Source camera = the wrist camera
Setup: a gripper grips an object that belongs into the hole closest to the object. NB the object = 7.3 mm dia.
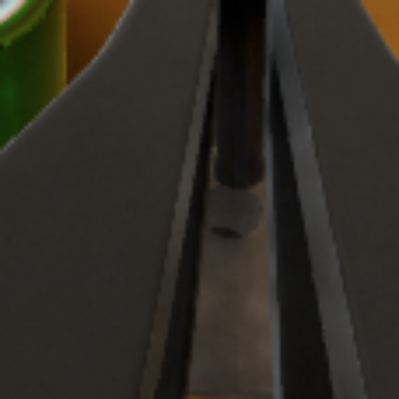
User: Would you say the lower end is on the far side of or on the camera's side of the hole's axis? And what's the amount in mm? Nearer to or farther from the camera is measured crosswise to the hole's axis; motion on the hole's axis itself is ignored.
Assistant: 2.6 mm to the far side
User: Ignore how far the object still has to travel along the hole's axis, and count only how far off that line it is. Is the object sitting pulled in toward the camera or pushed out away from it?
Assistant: Pushed out away from the camera, 2.6 mm.
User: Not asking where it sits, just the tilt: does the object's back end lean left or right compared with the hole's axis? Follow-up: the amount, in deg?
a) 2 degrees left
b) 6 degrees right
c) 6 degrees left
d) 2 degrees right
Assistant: c
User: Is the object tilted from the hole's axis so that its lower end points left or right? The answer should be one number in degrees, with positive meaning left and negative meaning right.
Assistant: -6
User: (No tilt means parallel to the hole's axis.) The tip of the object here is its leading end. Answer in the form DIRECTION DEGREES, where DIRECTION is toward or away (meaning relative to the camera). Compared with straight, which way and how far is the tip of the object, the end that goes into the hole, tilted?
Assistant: toward 4
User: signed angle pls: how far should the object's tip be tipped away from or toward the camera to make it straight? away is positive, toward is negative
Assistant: +4°
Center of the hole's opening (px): (230, 211)
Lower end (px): (238, 171)
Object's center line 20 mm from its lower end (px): (241, 76)
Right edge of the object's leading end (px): (266, 174)
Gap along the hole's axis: 7.0 mm
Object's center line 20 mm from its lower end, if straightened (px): (256, 87)
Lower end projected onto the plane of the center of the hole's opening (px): (233, 195)
